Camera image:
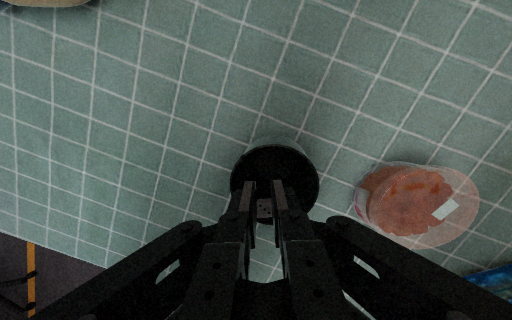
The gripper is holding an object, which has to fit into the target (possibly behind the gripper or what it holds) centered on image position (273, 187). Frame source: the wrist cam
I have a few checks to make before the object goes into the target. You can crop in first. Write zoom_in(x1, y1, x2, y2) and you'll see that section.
zoom_in(200, 80, 390, 270)
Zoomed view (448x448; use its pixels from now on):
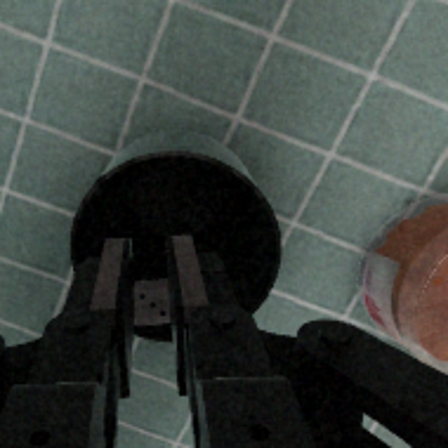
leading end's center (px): (152, 299)
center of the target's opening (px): (173, 253)
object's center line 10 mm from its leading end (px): (152, 304)
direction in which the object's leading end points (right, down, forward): [0.04, 0.09, 0.99]
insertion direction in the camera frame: [0.10, -0.31, 0.94]

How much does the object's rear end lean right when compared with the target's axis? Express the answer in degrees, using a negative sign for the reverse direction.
2

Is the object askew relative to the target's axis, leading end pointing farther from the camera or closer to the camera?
farther
